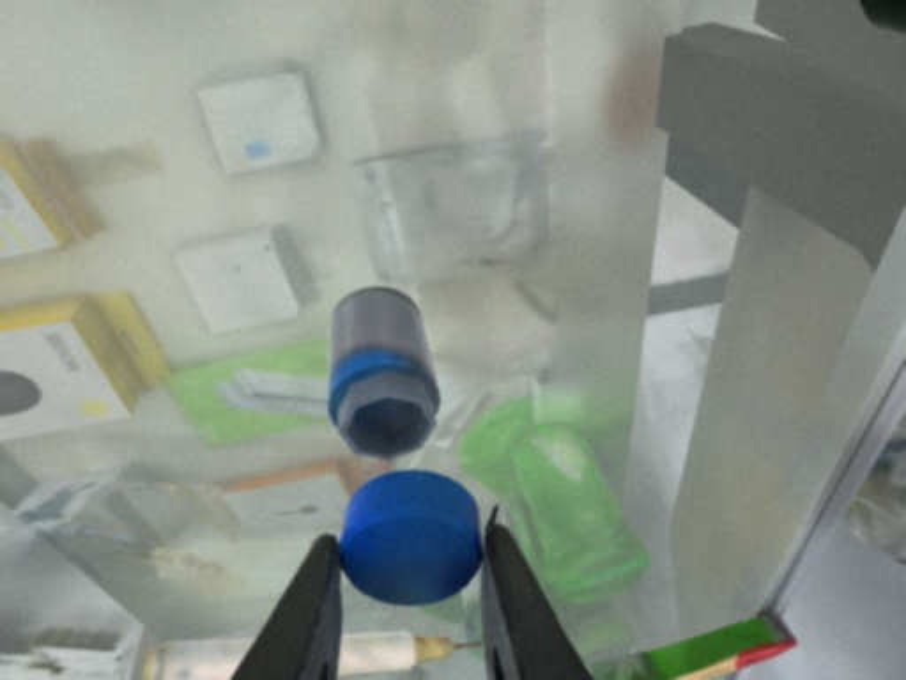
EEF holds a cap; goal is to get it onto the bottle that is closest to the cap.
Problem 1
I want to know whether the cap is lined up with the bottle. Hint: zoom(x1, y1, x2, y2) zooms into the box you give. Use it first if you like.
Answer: zoom(240, 340, 540, 640)
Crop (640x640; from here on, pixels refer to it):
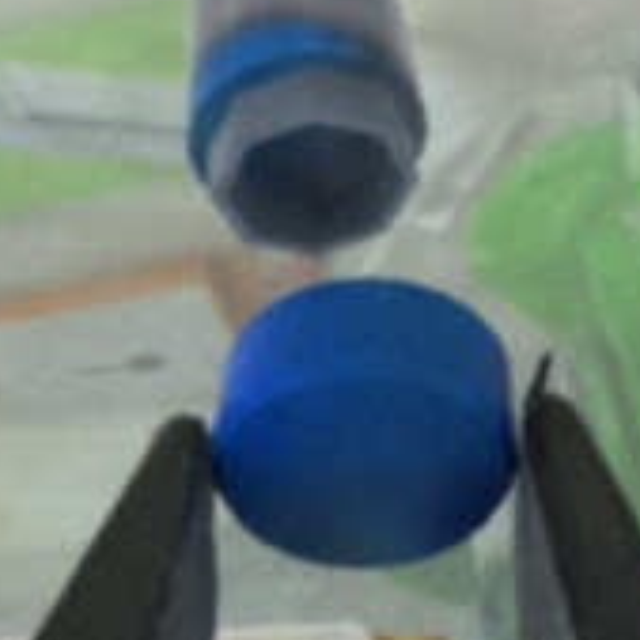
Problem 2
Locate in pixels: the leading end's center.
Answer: [367, 384]
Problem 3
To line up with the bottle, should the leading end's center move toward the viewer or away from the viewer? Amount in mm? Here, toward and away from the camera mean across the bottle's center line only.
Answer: 6.0 mm toward
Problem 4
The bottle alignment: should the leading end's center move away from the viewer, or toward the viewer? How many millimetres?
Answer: 6.0 mm toward
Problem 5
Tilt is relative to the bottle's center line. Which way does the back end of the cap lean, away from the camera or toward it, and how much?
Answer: Toward the camera, 8 degrees.
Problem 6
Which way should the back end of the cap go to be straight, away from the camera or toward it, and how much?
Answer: Away from the camera, 8 degrees.
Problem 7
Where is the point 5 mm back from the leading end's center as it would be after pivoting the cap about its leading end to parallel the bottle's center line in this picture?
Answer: [374, 434]
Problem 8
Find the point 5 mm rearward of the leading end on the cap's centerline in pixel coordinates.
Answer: [366, 430]
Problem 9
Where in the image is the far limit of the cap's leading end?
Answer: [376, 479]
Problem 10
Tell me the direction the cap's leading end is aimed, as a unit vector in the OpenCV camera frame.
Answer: [-0.04, -0.50, 0.87]
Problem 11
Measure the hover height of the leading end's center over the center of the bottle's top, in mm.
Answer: 19.1
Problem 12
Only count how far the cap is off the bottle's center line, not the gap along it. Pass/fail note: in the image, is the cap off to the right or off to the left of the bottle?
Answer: Off to the right
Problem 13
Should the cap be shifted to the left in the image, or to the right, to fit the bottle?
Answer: It should be shifted to the left.
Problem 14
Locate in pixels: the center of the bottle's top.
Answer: [315, 188]
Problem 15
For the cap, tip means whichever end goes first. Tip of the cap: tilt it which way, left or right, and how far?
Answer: 8° to the left
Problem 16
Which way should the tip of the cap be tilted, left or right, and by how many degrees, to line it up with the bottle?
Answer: Left, 8 degrees
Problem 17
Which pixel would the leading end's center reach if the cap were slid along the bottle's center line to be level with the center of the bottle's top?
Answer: [345, 224]
